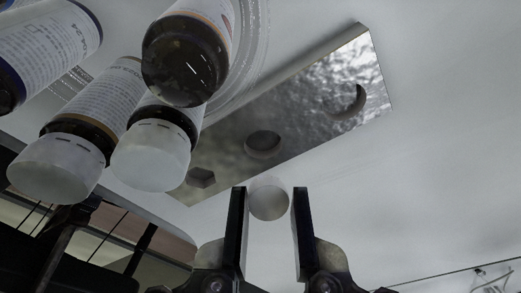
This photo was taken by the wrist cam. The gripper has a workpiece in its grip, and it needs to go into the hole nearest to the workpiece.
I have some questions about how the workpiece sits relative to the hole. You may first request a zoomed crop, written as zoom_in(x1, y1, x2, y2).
zoom_in(180, 110, 310, 240)
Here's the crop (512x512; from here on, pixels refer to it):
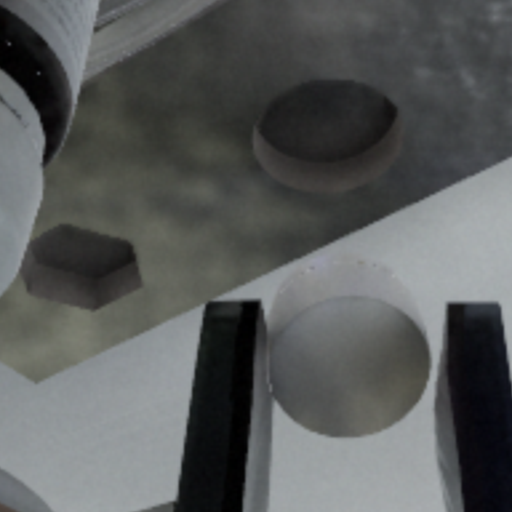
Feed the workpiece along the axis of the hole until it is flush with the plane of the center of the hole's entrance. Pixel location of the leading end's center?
[325, 148]
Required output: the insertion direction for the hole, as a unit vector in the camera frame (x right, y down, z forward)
[-0.06, -0.66, 0.75]
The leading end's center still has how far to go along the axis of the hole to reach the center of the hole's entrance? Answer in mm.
36.1 mm
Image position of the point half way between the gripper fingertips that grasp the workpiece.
[348, 338]
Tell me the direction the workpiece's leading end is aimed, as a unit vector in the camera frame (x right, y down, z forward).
[-0.04, -0.30, 0.95]
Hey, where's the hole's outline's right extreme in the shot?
[404, 131]
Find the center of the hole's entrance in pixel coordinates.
[328, 139]
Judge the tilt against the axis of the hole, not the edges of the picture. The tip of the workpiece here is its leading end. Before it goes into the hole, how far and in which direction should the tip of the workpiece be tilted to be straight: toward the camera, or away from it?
24° toward the camera
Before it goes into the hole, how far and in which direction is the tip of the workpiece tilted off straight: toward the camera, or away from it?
24° away from the camera
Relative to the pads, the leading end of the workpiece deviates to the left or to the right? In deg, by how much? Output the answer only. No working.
5° left
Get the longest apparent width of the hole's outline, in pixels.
152
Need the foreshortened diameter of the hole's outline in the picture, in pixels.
113
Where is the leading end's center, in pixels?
[342, 318]
